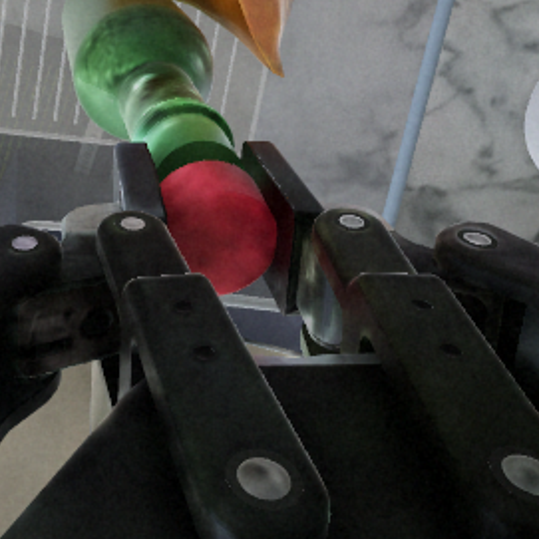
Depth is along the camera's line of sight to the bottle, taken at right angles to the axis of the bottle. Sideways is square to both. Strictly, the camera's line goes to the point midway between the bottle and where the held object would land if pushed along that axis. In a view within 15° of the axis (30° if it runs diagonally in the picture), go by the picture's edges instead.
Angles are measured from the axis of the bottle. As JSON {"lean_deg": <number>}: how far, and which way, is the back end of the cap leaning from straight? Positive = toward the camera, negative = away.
{"lean_deg": -4}

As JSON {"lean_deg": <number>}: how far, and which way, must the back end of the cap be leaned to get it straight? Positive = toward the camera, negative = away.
{"lean_deg": 4}

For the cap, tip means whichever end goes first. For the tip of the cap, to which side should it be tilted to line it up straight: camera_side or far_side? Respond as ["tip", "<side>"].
["tip", "far_side"]

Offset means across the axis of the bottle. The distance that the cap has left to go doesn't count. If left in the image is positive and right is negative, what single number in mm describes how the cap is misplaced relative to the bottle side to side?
+2 mm

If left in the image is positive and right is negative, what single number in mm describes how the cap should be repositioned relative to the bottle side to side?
-2 mm

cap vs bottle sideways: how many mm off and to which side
2 mm, left
